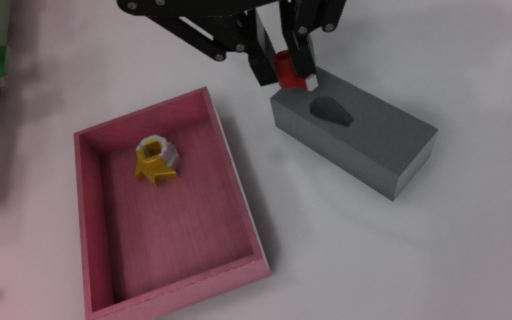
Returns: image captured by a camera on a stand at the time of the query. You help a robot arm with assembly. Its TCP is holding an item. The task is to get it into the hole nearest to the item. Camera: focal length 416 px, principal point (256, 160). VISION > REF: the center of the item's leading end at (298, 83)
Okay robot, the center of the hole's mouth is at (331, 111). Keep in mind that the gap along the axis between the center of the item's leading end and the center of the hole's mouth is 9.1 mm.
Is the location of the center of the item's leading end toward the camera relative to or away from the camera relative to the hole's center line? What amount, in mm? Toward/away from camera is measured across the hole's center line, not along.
11.6 mm away
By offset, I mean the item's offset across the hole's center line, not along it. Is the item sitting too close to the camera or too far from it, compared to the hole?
Too far
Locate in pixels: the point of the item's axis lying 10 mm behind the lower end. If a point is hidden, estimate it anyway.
(293, 65)
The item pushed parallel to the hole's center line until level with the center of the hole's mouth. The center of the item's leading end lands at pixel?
(300, 96)
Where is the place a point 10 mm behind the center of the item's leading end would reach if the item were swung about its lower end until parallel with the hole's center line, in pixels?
(296, 69)
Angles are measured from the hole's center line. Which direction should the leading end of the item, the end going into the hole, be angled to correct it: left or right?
left
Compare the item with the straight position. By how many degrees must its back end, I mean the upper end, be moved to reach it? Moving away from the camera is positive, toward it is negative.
-16°
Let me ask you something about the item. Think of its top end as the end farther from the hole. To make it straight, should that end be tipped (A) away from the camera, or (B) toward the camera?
B
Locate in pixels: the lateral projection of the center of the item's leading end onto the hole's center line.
(331, 99)
